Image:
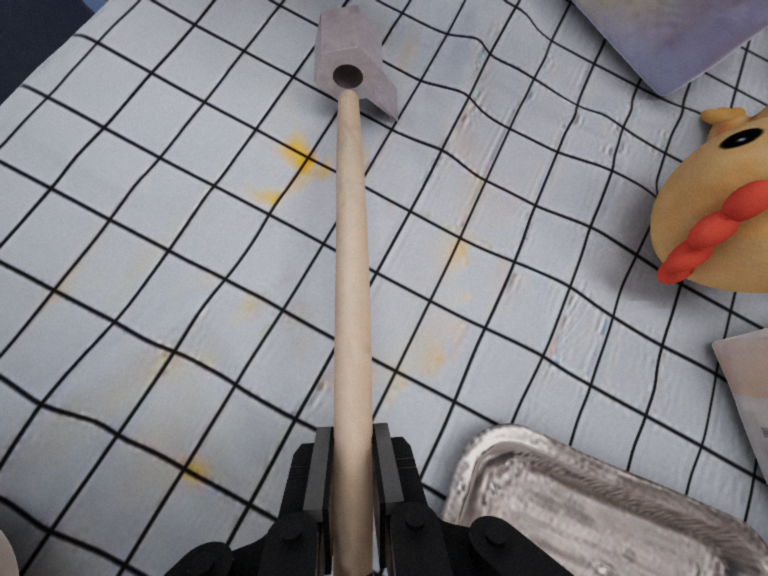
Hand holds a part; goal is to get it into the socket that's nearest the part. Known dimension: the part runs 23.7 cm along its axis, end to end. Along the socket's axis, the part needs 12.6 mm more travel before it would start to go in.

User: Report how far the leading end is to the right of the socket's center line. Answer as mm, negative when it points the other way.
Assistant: +0.1
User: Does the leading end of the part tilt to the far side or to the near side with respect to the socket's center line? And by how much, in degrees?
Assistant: 14° to the far side
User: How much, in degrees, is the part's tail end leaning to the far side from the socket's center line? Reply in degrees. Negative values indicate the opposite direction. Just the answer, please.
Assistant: -14
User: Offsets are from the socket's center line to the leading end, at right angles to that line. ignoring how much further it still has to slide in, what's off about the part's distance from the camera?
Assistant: it's too far
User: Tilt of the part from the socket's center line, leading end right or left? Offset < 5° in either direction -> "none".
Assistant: none
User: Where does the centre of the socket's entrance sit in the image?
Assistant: (348, 77)
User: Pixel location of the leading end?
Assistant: (348, 98)
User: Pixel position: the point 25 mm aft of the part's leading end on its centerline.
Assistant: (348, 127)
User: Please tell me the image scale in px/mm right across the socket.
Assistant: 1.7
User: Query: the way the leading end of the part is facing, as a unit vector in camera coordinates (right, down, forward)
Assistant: [-0.05, -0.90, 0.44]
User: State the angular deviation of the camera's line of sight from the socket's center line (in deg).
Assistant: 45
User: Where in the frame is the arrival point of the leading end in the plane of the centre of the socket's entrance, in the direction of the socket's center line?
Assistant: (348, 79)
